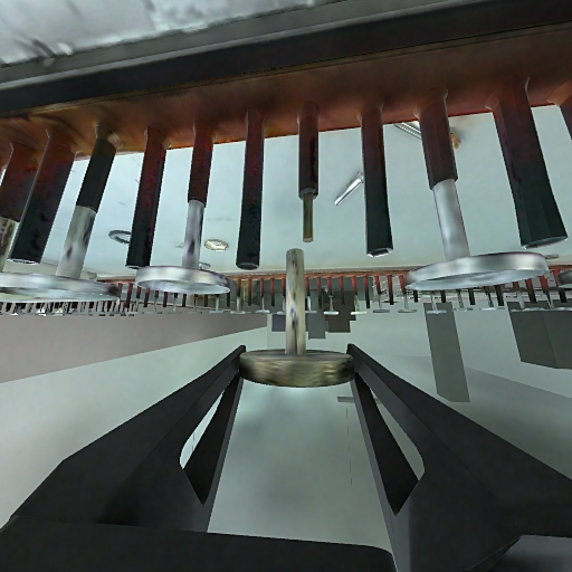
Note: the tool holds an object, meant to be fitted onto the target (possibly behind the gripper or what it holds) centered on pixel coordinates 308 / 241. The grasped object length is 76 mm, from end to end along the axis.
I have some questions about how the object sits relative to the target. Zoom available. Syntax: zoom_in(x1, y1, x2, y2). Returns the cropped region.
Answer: zoom_in(240, 210, 360, 330)
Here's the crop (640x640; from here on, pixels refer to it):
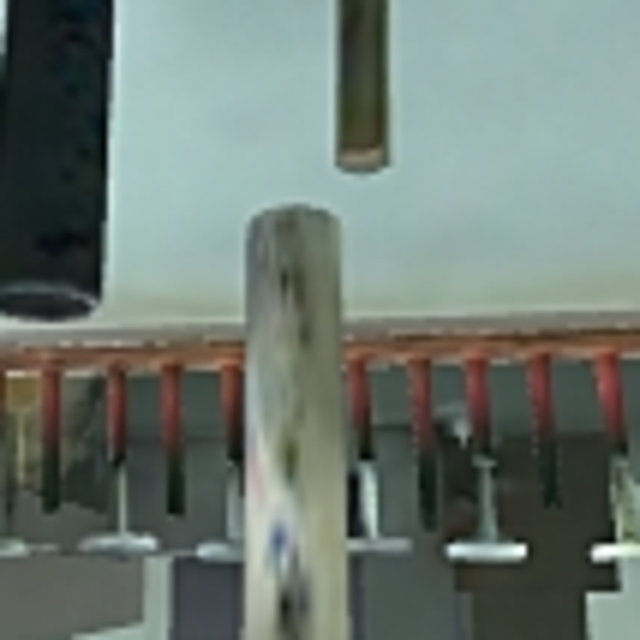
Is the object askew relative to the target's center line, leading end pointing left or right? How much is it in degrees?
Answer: 0°
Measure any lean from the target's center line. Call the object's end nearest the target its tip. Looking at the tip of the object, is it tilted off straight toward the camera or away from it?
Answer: Away
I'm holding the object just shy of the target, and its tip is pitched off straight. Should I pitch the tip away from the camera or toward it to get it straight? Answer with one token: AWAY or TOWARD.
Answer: TOWARD
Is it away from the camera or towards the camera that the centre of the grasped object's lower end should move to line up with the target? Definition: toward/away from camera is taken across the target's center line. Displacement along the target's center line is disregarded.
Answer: Away
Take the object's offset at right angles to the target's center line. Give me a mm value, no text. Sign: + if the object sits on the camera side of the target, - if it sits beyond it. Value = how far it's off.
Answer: 10
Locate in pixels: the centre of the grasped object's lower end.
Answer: (294, 227)
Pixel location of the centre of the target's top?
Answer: (363, 165)
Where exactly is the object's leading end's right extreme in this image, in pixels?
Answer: (341, 226)
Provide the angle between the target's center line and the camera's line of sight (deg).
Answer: 65°
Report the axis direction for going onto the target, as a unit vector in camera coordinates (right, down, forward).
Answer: [0.00, -0.98, 0.19]
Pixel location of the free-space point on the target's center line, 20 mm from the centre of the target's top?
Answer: (367, 299)
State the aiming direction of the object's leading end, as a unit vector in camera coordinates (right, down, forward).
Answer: [0.01, -0.96, 0.27]
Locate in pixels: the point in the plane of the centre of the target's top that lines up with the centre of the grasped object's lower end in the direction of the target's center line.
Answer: (293, 137)
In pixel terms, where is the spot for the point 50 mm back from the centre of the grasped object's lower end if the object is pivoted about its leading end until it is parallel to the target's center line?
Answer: (300, 616)
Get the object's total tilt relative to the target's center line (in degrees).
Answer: 5°
